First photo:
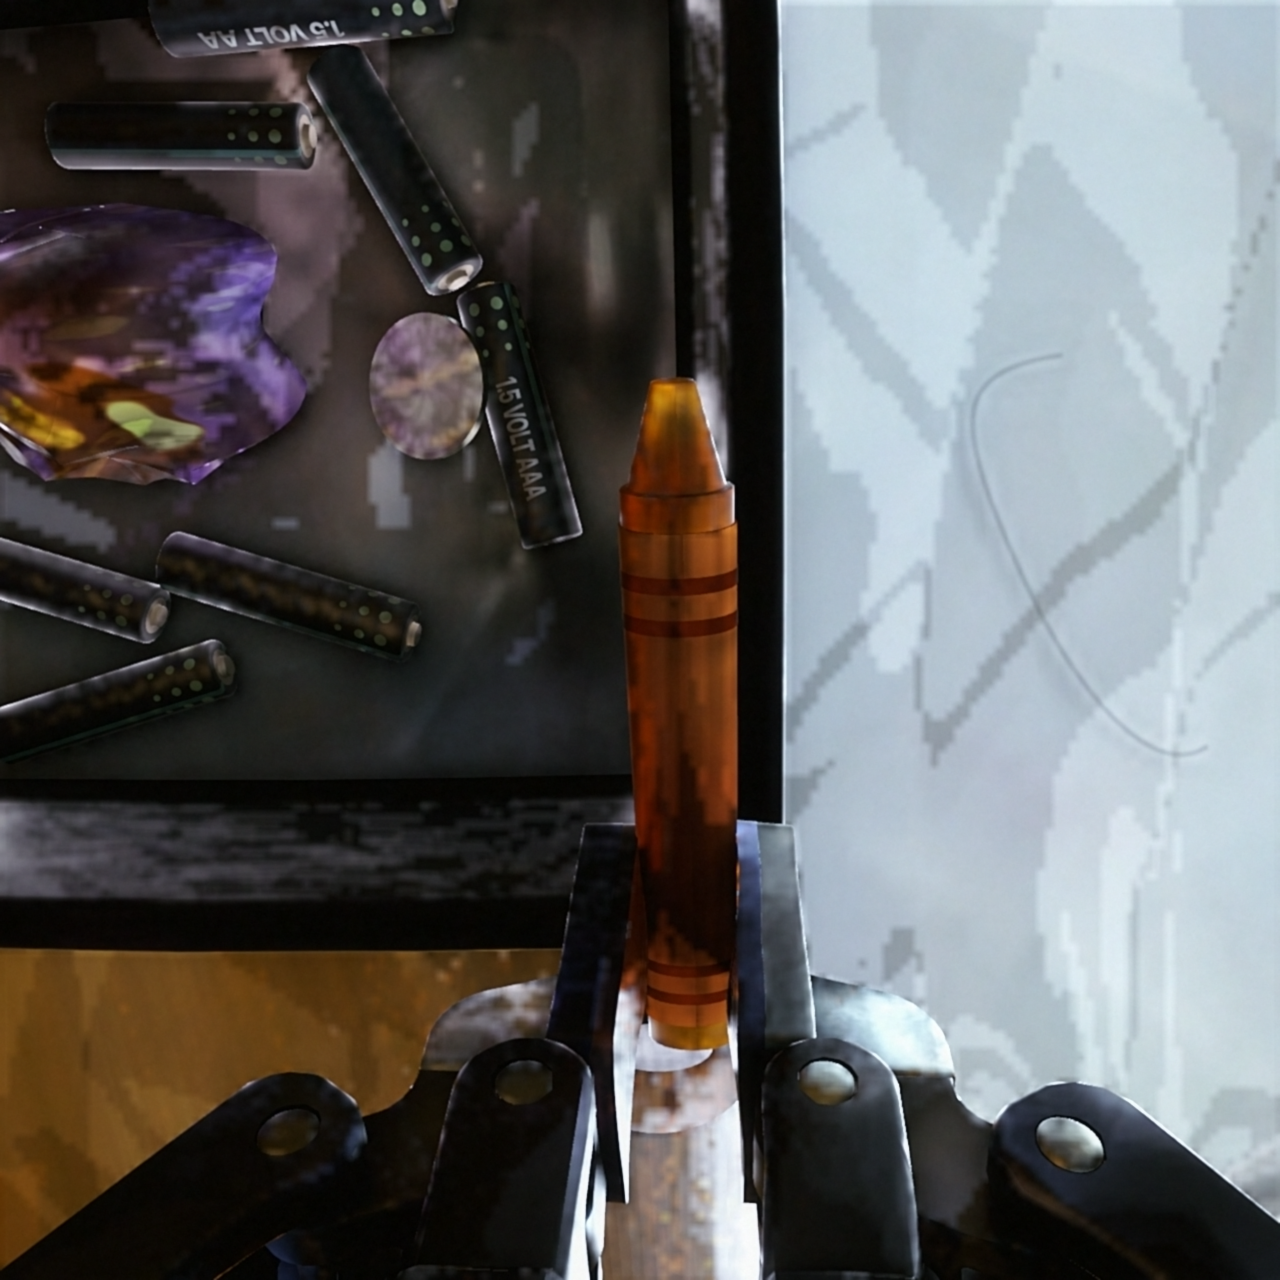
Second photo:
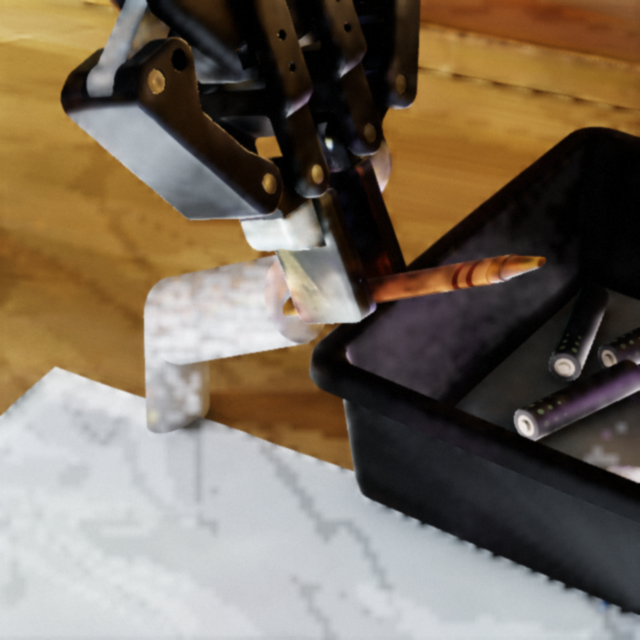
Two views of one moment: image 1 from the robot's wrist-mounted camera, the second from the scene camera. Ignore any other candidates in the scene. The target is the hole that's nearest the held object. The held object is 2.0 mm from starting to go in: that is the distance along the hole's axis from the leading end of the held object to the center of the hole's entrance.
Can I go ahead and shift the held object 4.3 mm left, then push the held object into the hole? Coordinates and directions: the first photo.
Yes. It's already straight, so go ahead.
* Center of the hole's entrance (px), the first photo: x=659, y=1046
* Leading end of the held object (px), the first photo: x=692, y=1036
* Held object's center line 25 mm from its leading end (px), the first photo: x=688, y=893
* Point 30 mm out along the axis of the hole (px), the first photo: x=650, y=877
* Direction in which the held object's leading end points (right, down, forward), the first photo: [0.04, 0.84, 0.53]
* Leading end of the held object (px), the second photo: x=293, y=304
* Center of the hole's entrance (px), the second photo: x=296, y=298
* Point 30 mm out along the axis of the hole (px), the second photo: x=374, y=283
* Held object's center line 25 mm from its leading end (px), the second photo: x=358, y=293
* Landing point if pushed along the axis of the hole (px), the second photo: x=288, y=305
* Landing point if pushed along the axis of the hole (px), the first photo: x=692, y=1046

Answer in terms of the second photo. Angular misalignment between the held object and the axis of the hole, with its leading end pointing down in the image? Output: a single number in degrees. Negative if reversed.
-1
